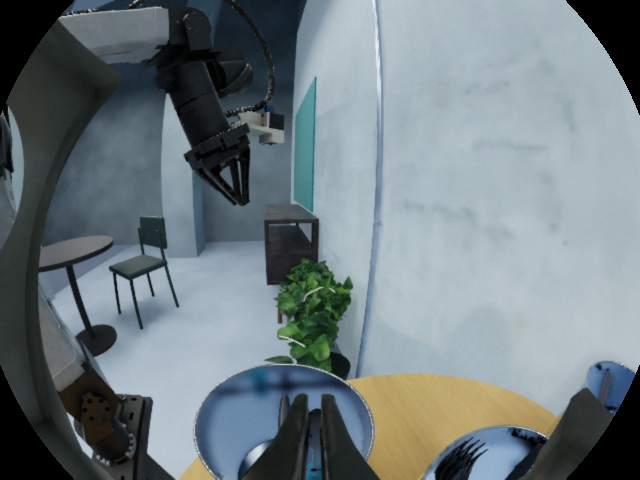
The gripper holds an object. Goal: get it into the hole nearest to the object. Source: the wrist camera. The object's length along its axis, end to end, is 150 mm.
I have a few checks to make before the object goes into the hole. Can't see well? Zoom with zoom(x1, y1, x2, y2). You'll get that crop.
zoom(270, 380, 370, 480)
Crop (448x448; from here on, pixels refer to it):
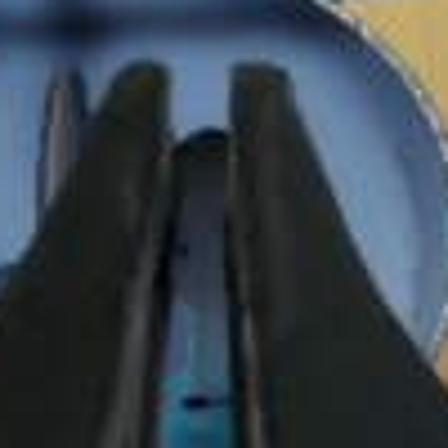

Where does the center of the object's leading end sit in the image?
(222, 392)

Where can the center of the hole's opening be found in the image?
(211, 398)

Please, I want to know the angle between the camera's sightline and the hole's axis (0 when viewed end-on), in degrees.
38°

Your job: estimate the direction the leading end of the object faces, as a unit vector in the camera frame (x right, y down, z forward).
[0.00, 0.91, 0.42]

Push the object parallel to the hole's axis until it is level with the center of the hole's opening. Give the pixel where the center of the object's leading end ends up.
(221, 397)

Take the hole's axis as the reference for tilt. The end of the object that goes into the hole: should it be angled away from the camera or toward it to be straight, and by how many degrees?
Toward the camera, 28°

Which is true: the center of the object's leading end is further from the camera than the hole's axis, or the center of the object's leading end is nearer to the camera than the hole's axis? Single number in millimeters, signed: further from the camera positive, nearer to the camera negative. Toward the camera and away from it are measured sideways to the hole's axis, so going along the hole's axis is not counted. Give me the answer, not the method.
0.5

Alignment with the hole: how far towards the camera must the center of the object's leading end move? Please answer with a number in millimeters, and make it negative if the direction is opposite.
0.5

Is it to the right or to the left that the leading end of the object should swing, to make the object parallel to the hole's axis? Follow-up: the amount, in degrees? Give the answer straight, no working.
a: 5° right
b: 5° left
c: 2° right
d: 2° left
d

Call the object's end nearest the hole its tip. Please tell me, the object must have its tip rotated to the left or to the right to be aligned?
To the left.

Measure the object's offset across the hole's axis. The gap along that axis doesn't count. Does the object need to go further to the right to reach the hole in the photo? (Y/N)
N

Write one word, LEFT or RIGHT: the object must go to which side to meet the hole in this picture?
LEFT

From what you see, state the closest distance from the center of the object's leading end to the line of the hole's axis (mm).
2.1 mm
